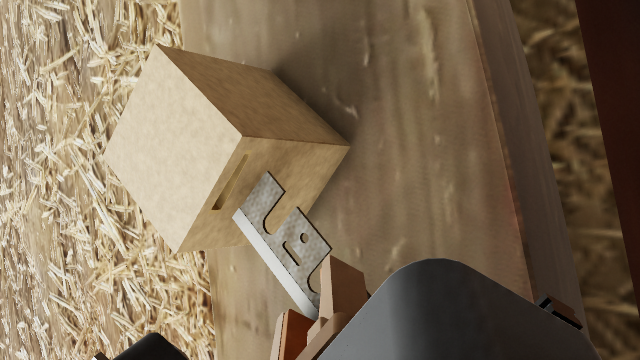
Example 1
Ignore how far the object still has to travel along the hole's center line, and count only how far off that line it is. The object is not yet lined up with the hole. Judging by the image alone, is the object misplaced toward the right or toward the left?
Toward the right

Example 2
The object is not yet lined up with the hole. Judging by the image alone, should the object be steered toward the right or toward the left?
Toward the left

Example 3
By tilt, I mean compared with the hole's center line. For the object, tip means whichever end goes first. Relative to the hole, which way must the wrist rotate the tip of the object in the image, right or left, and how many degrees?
Left, 3 degrees

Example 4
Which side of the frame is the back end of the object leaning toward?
Left

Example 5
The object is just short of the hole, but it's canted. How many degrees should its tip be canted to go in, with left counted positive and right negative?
+3°

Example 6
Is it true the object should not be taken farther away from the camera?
Yes

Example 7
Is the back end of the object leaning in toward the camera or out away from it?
away

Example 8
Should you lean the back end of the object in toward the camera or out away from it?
toward
